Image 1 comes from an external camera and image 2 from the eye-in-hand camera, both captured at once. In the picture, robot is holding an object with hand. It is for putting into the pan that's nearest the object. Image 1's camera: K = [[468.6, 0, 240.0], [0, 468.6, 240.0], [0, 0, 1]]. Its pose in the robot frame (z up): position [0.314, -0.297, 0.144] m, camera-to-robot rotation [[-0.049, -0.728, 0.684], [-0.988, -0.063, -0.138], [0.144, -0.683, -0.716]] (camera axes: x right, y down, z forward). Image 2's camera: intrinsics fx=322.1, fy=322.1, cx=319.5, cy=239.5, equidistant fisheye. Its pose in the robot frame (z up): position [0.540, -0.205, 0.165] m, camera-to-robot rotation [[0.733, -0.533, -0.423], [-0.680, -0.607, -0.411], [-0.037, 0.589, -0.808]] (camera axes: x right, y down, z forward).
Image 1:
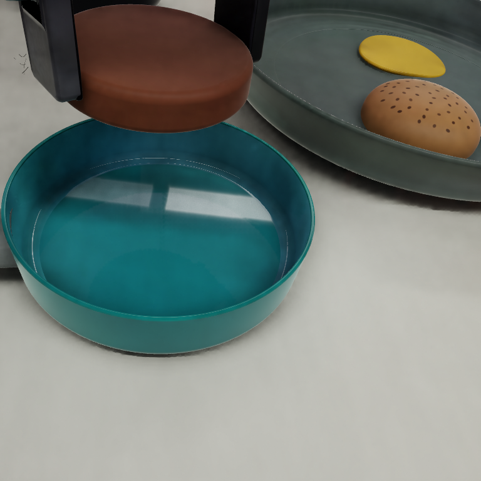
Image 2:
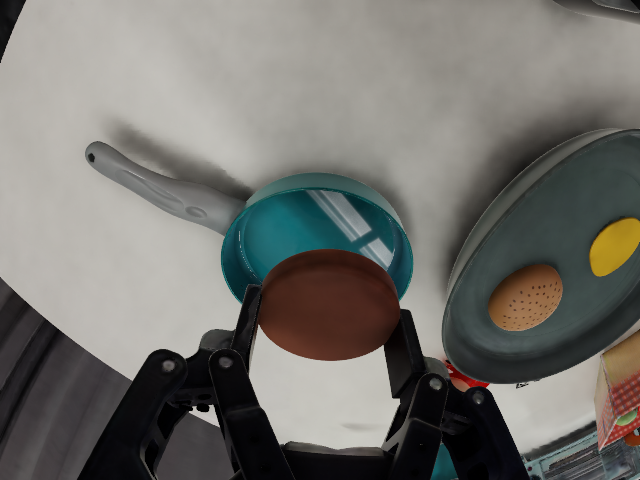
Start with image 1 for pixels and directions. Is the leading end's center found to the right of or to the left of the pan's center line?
left
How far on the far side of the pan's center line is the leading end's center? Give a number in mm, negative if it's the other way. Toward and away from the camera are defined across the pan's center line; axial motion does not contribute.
+17.2
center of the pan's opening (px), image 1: (166, 192)
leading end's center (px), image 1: (154, 81)
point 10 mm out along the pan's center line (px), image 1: (167, 171)
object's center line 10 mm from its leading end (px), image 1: (154, 53)
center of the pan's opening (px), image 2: (315, 275)
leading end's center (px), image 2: (329, 301)
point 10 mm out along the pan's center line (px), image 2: (315, 287)
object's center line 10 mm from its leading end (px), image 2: (329, 317)
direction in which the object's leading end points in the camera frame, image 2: [0.04, -0.59, 0.80]
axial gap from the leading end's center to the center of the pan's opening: 35.2 mm
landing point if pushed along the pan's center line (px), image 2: (330, 254)
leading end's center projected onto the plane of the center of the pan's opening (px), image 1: (153, 163)
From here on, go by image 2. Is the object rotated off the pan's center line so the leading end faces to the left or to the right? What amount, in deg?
0°
